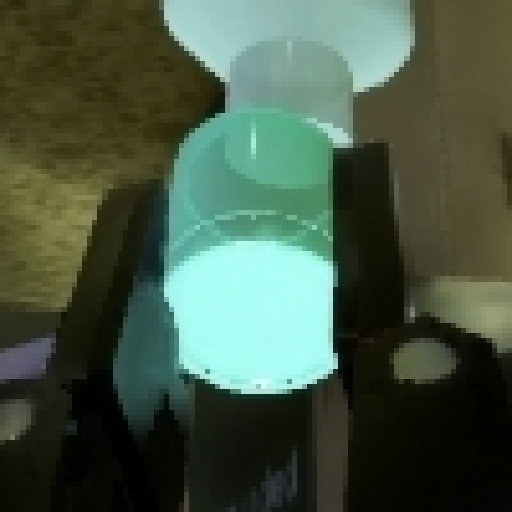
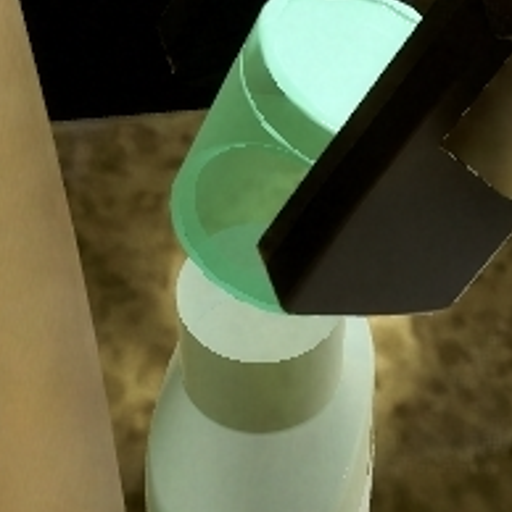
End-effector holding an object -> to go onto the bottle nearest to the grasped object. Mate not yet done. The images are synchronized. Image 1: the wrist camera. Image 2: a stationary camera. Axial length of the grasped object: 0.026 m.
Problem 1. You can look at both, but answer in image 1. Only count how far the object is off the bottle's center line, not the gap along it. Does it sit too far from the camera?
No.

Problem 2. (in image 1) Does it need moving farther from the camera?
Yes.

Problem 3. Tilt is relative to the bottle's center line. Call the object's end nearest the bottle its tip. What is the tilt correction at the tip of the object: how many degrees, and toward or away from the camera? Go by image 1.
21° toward the camera

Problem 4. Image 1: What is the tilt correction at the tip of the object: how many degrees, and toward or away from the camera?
21° toward the camera

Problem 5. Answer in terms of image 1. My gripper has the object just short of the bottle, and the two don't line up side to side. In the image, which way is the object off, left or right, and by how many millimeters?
Left, 4.1 mm

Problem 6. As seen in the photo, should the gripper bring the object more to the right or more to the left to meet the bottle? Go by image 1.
It should bring it more to the right.

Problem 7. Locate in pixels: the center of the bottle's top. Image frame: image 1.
[289, 153]

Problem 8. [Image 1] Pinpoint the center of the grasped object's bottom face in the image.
[258, 177]

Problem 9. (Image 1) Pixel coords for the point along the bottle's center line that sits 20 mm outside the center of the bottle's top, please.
[289, 293]

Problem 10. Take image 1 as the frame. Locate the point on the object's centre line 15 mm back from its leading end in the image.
[258, 255]

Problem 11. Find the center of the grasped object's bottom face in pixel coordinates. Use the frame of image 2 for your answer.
[272, 227]

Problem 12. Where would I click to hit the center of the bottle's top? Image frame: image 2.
[261, 289]

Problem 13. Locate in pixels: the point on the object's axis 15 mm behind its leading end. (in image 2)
[327, 132]

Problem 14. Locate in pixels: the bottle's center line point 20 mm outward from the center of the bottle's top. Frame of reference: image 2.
[262, 164]

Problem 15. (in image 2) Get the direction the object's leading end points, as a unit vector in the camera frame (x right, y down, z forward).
[-0.39, 0.73, 0.56]

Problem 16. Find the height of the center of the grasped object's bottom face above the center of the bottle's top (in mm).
4.8

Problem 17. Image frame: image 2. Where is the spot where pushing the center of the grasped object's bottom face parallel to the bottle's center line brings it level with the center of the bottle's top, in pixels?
[271, 256]

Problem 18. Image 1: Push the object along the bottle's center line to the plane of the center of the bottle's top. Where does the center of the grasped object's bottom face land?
[259, 145]

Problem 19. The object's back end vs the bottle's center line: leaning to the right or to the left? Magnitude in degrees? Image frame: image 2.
21° right

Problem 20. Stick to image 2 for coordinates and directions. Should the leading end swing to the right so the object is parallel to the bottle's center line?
yes
